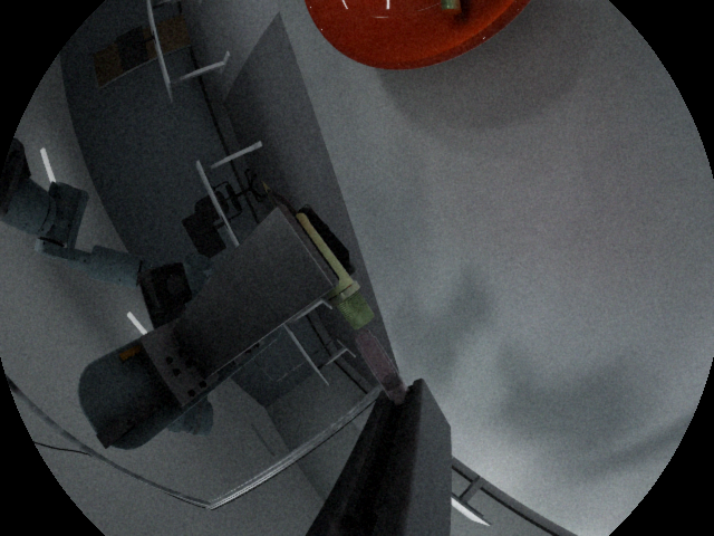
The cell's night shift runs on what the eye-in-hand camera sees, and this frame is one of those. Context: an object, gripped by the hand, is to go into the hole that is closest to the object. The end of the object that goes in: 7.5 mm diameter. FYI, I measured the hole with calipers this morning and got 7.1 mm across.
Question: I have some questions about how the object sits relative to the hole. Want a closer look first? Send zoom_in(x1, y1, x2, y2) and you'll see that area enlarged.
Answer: zoom_in(320, 270, 440, 390)
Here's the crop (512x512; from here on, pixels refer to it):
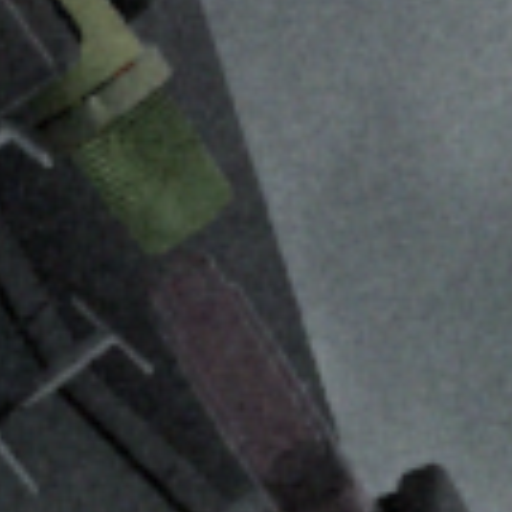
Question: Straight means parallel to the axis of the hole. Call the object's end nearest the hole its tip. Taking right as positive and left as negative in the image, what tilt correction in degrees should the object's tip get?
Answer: -4.9°
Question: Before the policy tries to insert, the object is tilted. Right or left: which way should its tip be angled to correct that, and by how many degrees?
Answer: Left, 4.9 degrees
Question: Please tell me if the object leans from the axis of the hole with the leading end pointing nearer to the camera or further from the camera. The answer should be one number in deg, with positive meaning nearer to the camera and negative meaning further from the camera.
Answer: 2.9
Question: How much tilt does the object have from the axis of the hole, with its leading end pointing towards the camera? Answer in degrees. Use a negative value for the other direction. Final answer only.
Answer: 2.9
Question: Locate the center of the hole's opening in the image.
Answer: (190, 222)
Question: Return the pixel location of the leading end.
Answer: (176, 272)
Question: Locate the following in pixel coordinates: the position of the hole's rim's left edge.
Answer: (152, 250)
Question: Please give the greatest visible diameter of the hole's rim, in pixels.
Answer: 94
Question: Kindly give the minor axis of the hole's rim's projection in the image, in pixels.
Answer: 19
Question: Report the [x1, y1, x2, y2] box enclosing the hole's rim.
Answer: [152, 194, 228, 250]
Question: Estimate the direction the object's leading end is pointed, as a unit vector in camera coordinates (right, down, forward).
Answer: [-0.50, -0.86, -0.05]
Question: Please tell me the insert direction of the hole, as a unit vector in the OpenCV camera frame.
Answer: [-0.58, -0.82, -0.01]
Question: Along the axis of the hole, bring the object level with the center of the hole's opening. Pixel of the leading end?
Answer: (157, 245)
